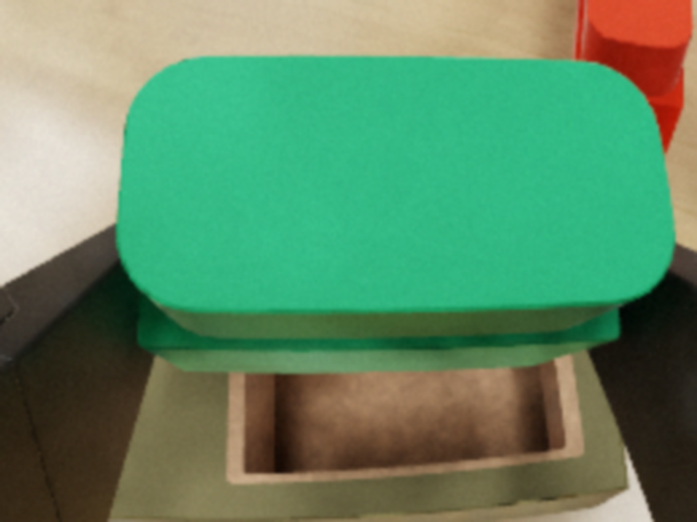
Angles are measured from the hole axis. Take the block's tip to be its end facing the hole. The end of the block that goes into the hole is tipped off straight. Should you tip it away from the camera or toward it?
toward
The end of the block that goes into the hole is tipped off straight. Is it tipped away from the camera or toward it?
away
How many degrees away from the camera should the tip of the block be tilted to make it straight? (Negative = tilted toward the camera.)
-15°
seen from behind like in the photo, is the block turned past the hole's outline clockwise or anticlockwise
clockwise
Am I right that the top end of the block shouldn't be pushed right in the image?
Yes
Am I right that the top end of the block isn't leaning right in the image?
No
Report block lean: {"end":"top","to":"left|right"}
{"end":"top","to":"right"}
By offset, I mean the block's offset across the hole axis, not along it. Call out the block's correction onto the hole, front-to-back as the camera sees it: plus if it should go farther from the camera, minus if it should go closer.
-10 mm
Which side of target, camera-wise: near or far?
Far.
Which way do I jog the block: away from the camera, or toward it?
toward
